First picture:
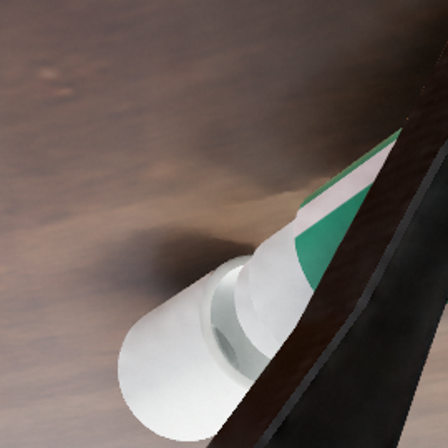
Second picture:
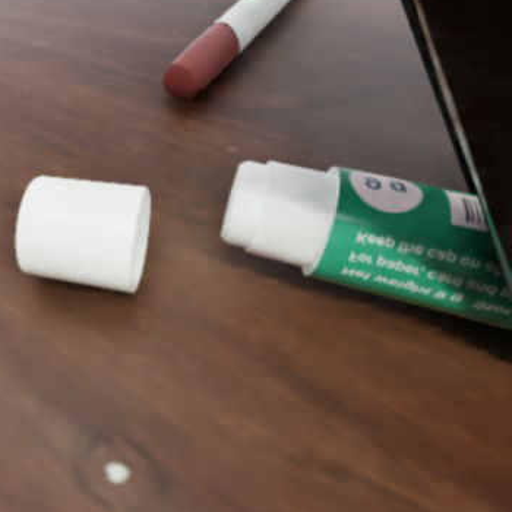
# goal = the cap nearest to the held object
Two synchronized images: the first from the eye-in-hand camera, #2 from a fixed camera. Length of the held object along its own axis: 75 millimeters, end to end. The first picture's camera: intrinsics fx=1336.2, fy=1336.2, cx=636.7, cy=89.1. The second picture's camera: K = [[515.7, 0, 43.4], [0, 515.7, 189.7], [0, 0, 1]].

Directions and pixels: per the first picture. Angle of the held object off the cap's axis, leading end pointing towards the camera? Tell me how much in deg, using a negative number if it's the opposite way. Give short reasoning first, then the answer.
If it were straight, the held object would be seen about 40° from end-on
It's seen about 47° from end-on
Its tail end leans 47 - 40 = 7° further from the camera, so its leading end points nearer to the camera
=> 7
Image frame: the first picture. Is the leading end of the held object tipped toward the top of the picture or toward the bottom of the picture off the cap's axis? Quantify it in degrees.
3° down
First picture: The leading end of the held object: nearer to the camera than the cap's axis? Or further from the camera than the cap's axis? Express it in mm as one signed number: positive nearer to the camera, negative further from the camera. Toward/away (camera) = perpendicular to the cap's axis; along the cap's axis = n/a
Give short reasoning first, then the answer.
The first picture: leading end at (281, 313), cap at (267, 323)
The second picture: leading end at (230, 200), cap at (141, 239)
Let g be the gap along the axis, d the offset away from the first picture's camera, and s the offset downward in the first picture
s ≈ -0.2 mm
In the first picture it looks 2.0 mm out along the axis: 0.63 g + 0.77 d = 2.0
In the second picture it looks 14.5 mm out along the axis: 0.99 g - 0.01 d - 0.12 s = 14.5
Solving: g = 14.5 mm, d = -9.3 mm
=> 9.3
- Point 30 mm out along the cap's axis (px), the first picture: (410, 238)
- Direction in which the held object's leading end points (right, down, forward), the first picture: [-0.75, 0.50, 0.44]
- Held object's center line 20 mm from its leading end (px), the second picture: (354, 229)
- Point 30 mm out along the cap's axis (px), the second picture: (323, 265)
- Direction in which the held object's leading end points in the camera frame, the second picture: [-0.93, -0.24, 0.29]
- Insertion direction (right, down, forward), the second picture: [-0.94, -0.11, 0.31]
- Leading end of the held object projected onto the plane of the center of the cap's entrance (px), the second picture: (148, 191)
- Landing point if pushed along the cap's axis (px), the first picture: (215, 352)
